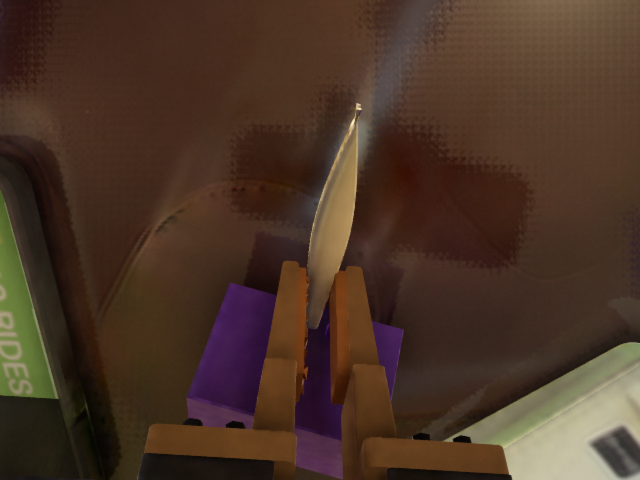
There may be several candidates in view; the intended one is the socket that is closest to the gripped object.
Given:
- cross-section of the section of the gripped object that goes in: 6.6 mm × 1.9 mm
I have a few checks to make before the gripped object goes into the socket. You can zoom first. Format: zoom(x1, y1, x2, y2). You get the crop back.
zoom(220, 230, 400, 410)
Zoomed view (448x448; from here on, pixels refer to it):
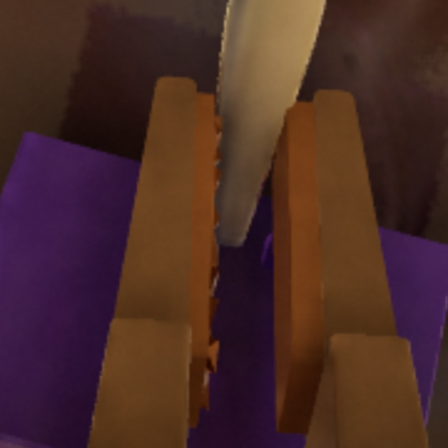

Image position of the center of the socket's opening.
(303, 259)

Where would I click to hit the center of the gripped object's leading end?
(223, 240)

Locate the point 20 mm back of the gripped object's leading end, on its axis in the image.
(253, 107)

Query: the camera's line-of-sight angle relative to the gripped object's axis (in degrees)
47

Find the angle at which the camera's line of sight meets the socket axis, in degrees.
29

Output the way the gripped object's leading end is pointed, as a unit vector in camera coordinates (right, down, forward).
[-0.17, 0.80, 0.58]

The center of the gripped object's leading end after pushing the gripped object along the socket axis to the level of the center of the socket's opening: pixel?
(220, 252)

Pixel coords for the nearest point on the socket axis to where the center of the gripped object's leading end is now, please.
(307, 246)

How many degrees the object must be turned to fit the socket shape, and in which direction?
9° clockwise

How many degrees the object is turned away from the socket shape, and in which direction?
9° counterclockwise

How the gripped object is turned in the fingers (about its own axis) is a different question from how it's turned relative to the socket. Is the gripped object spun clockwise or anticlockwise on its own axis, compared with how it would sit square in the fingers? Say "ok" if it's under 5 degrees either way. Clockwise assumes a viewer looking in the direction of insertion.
ok

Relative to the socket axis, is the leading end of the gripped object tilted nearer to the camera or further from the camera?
nearer
